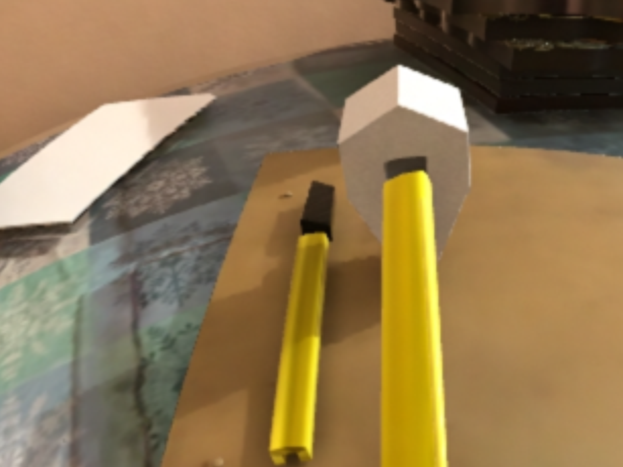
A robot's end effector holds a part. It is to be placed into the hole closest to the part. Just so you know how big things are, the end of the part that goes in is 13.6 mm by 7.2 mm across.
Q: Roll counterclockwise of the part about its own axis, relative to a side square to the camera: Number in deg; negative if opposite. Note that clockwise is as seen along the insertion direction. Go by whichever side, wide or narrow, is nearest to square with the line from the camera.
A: 21

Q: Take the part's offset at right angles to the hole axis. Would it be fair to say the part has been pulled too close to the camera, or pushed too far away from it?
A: pulled

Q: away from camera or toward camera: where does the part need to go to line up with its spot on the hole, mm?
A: away from camera, 8 mm

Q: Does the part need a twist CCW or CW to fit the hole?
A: It needs a 17° twist CW.

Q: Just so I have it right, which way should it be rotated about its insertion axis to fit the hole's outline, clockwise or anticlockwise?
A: Clockwise

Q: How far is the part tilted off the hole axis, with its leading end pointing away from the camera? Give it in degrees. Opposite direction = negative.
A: -9

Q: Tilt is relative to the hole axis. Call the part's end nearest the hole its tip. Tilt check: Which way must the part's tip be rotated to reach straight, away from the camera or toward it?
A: The tip must be rotated 9° away from the camera.

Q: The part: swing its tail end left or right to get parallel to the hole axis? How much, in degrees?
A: 0 degrees
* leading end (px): (406, 182)
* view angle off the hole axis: 27 degrees
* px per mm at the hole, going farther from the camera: 2.5
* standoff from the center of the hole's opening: 27 mm
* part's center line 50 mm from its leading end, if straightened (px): (408, 280)
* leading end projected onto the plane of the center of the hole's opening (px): (405, 146)
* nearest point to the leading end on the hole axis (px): (407, 205)
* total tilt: 9 degrees
